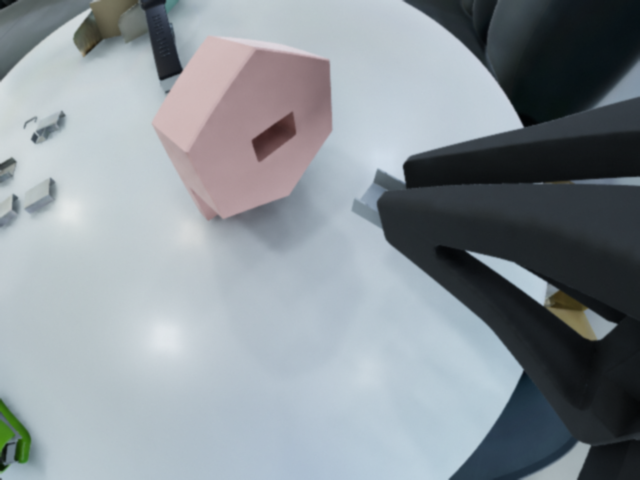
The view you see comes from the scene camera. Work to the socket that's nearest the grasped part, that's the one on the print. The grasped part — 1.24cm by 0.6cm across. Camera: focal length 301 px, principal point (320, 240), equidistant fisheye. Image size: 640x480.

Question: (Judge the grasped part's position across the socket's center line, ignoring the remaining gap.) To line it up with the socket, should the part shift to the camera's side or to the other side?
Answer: the camera's side
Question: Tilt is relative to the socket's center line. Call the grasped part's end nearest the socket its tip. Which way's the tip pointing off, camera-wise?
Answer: Toward the camera.
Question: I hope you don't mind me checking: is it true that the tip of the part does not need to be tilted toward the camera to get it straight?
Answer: Yes
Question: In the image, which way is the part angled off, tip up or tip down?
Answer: Tip down
